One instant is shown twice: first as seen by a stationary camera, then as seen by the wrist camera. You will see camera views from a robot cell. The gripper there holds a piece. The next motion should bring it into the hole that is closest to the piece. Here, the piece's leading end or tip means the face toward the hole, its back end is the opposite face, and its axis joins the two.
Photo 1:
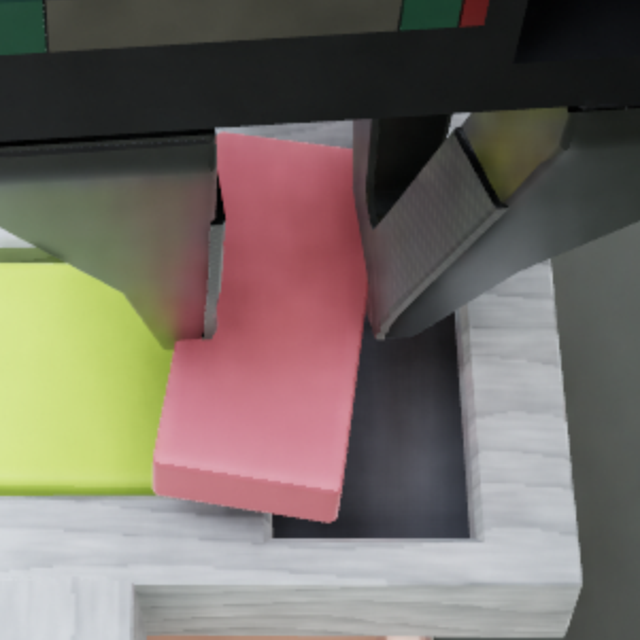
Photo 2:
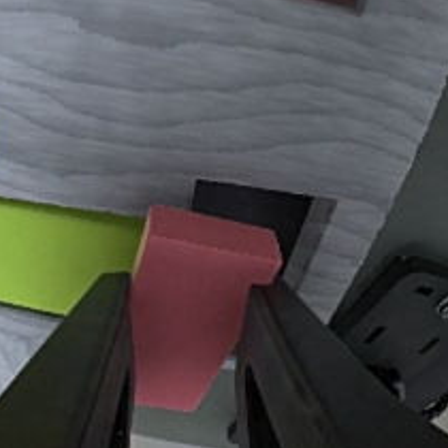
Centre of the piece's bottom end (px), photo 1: x=271, y=335
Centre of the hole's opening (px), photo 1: x=365, y=343
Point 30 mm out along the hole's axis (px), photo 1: x=370, y=203
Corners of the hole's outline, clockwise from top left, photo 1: x=263, y=170, x=454, y=166, x=480, y=538, x=267, y=538
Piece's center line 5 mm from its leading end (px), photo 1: x=273, y=311
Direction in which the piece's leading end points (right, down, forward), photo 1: [0.04, 0.58, 0.82]
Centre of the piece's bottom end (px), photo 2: x=176, y=312
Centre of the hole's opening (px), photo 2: x=235, y=291
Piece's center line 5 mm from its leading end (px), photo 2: x=176, y=334
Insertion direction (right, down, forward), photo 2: [0.06, -0.61, 0.79]
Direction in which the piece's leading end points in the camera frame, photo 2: [-0.02, -0.56, 0.83]
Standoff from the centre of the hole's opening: 5.3 mm
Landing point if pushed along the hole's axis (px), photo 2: x=178, y=289
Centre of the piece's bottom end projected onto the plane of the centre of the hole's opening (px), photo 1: x=272, y=357
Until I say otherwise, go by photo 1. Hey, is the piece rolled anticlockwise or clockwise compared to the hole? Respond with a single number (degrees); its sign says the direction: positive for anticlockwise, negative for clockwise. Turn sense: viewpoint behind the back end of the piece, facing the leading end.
-8
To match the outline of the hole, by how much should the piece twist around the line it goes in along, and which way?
Anticlockwise, 8°.
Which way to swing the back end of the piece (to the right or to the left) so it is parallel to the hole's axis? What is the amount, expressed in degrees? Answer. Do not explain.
4° left
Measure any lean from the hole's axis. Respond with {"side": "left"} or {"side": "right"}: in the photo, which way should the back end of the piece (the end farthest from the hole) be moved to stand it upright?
{"side": "left"}
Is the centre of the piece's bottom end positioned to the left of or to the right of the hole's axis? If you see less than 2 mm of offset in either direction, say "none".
Left
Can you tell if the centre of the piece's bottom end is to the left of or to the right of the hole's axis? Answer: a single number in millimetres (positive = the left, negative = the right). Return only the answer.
10.2
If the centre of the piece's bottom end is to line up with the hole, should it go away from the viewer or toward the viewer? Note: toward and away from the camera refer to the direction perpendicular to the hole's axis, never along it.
Away
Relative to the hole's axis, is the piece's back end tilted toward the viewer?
No
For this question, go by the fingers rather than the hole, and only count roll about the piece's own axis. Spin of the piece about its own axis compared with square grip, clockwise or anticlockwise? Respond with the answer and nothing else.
Clockwise
